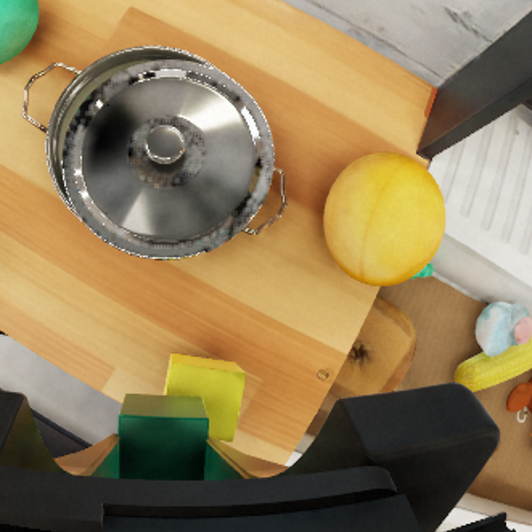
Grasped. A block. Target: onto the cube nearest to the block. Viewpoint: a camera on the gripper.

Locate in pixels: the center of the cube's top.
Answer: [202, 404]
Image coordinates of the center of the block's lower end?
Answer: [162, 429]
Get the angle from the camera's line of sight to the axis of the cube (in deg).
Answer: 16°
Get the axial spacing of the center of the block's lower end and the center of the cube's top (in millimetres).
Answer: 4.0 mm
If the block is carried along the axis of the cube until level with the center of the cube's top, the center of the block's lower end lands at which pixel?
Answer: [162, 426]
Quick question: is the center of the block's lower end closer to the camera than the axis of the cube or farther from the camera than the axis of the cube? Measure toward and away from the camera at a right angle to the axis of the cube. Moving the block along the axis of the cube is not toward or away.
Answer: Farther
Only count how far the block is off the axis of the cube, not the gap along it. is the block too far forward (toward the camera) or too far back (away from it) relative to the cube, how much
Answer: too far back, 7.7 mm
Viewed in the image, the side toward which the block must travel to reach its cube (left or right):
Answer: Right
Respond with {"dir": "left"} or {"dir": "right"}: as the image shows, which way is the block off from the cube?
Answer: {"dir": "left"}
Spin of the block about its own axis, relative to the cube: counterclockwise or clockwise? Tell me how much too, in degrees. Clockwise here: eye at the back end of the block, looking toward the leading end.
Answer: Counterclockwise, 7°
